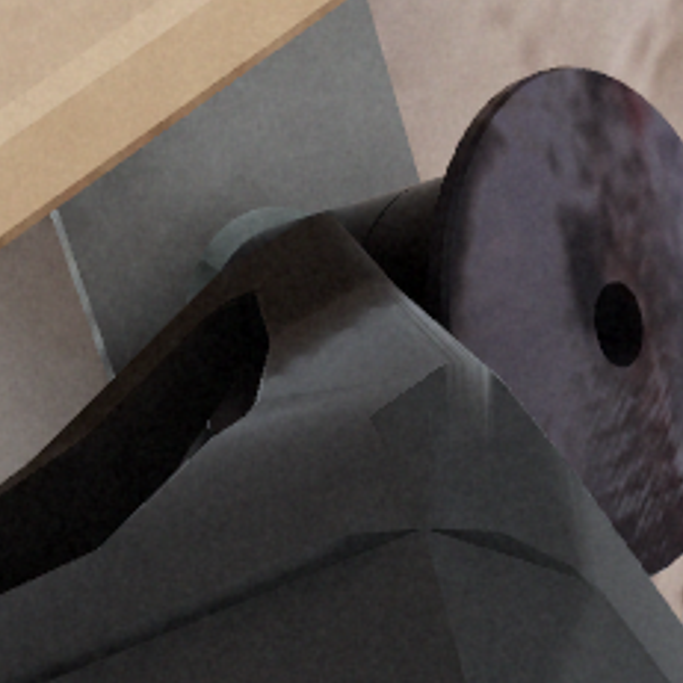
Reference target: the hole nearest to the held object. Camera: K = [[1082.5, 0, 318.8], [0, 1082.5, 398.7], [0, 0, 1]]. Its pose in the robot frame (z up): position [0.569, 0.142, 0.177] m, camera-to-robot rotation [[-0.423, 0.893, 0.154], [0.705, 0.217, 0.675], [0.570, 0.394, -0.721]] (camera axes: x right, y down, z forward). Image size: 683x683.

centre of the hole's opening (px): (299, 349)
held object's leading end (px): (309, 367)
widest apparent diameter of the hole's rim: 291 px
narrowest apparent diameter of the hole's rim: 206 px
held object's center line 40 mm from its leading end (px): (586, 329)
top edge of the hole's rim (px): (272, 206)
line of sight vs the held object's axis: 42 deg
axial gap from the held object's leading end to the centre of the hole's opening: 6.7 mm
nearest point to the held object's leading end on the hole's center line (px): (336, 342)
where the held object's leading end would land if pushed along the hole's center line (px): (272, 374)
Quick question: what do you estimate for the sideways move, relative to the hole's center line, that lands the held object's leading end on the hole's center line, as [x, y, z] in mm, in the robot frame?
[-3.7, 4.3, -2.2]
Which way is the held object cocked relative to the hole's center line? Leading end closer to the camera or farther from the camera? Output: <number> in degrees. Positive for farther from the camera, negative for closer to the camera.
+4
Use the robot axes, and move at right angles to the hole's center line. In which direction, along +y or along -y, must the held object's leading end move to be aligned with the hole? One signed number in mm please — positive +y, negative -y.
+4.3
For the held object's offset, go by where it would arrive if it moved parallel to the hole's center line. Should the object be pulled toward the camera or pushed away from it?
pushed
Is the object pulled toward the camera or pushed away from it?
pulled
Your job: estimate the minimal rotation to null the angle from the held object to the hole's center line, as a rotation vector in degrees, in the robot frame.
[-2, -3, -1]
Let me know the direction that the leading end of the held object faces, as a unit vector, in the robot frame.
[0.46, 0.05, -0.89]
